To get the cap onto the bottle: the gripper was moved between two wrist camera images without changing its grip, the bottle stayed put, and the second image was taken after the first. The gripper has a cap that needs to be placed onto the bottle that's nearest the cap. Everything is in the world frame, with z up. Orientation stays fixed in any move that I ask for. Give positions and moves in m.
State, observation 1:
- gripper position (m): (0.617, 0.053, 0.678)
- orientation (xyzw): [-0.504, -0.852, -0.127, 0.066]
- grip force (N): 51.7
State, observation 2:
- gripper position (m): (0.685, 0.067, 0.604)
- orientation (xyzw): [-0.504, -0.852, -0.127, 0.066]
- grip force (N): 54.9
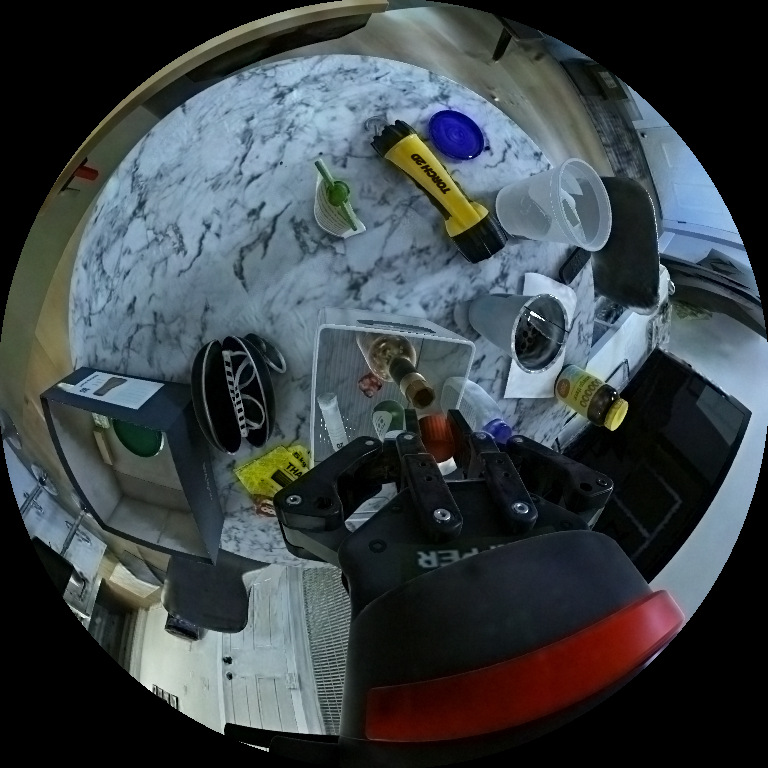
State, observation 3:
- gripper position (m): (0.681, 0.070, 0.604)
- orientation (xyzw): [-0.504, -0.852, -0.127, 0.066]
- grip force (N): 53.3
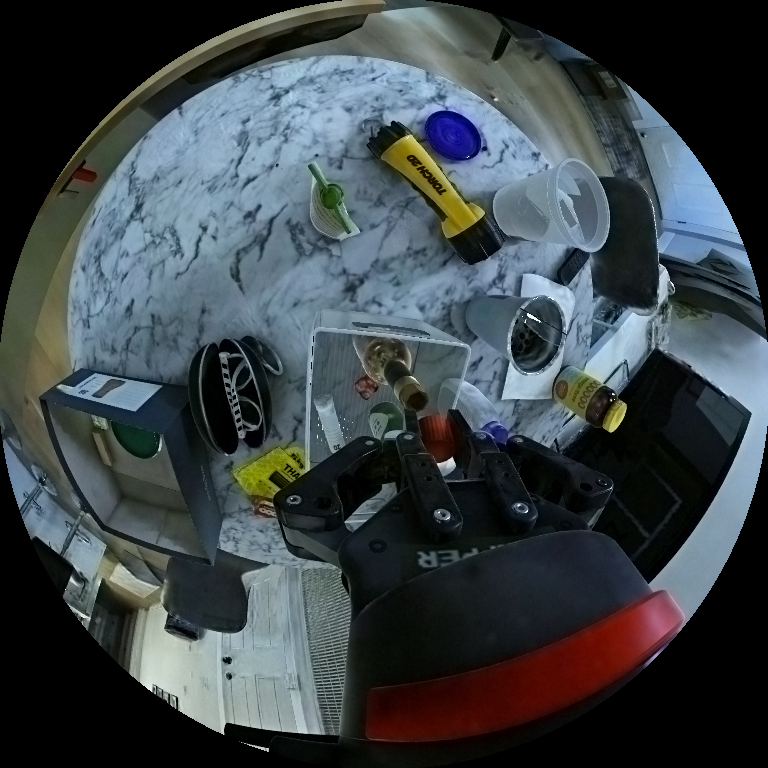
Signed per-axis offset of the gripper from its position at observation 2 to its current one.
(-0.004, 0.003, 0.000)
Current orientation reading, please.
[-0.504, -0.852, -0.127, 0.066]
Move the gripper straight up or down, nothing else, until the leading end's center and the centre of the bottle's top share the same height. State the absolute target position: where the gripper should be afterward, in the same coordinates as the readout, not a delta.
(0.681, 0.070, 0.572)
